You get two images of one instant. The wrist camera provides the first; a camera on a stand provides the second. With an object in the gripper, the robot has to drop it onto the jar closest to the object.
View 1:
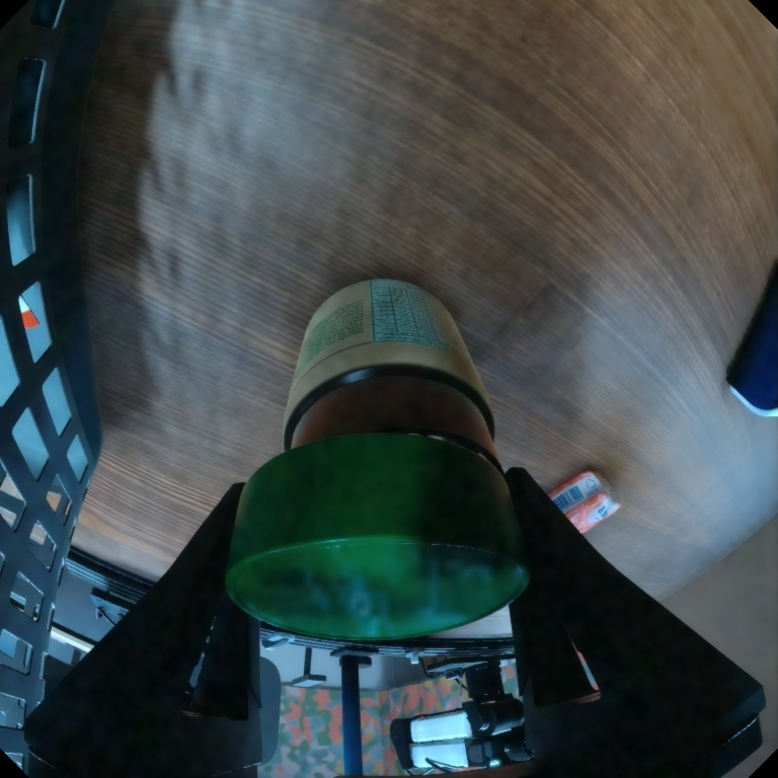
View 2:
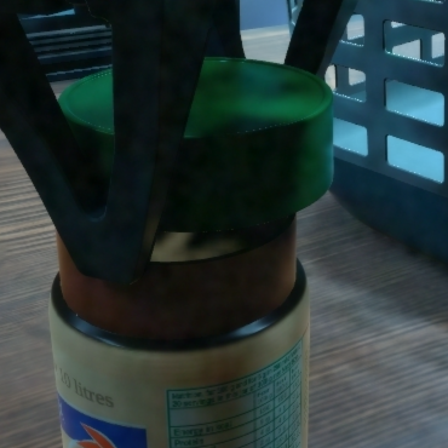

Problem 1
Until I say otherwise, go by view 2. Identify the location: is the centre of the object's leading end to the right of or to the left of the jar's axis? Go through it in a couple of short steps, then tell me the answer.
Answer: Leading end at (199, 173), jar at (177, 205)
Gap along the axis ≈ 7.4 mm
Pushed straight on, it lands at (200, 200)
Its miss has a component of 23.5 px right
Scale that way ≈ 4.05 px/mm
Offset = 23.5 / 4.05 = 5.8 mm
=> Right

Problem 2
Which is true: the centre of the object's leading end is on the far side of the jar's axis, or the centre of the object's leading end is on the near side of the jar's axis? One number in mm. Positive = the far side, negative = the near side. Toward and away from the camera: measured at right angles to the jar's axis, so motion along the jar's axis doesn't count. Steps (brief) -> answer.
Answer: View 2: leading end at (199, 173), jar at (177, 205)
View 1: leading end at (375, 527), jar at (395, 509)
Let g be the gap along the axis, d the offset away from view 2's camera, and s the offset to the right in view 2
s ≈ 5.8 mm
In view 2 it looks 7.8 mm out along the axis: 0.9 g + 0.43 d - 0.01 s = 7.8
In view 1 it looks -5.3 mm across the axis (right is positive): -0.85 d - 0.52 s = -5.3
Solving: g = 7.4 mm, d = 2.7 mm
=> 2.7

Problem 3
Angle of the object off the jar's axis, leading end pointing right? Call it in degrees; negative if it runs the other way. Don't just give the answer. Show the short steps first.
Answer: Leading end at (199, 173)
20 mm back along its center line: (196, 95)
If it were straight, that would be at (196, 95)
The difference has a component of 0.2 px left
At about 4.21 px/mm, that's 0.2 / 4.21 = 0.0 mm
Its back end leans asin(0.0 / 20) = 0° that way
=> 0
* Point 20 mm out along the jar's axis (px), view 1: (402, 578)
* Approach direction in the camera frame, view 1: [-0.07, -0.60, 0.80]
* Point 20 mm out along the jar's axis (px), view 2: (173, 129)
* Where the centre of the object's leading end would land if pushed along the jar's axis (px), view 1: (374, 503)
